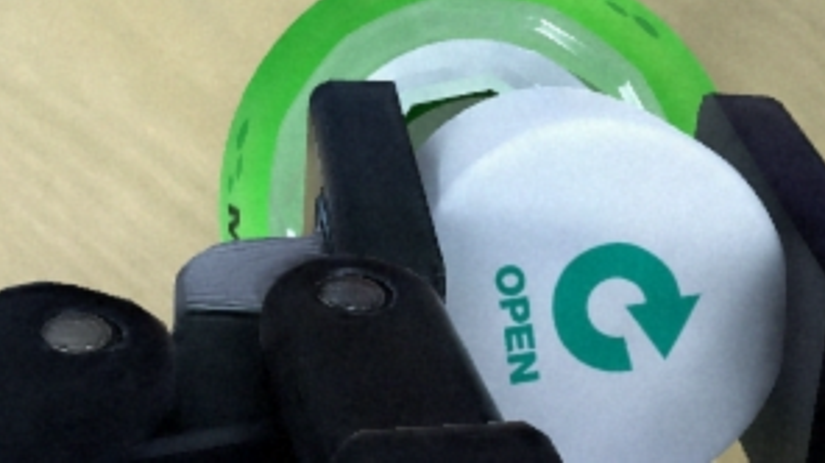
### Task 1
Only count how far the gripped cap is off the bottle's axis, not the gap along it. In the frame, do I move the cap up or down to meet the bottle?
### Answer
up

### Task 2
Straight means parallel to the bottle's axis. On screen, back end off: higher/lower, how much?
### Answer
Lower, 11°

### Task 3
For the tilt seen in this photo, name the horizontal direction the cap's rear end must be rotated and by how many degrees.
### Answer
Left, 10°

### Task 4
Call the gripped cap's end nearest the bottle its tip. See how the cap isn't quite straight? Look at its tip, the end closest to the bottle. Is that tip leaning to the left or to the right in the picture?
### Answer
Left

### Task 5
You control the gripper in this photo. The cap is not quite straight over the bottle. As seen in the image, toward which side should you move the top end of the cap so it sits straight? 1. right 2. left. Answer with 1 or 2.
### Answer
2

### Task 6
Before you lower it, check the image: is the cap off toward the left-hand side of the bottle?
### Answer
No

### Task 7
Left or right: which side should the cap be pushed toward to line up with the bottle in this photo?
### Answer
left
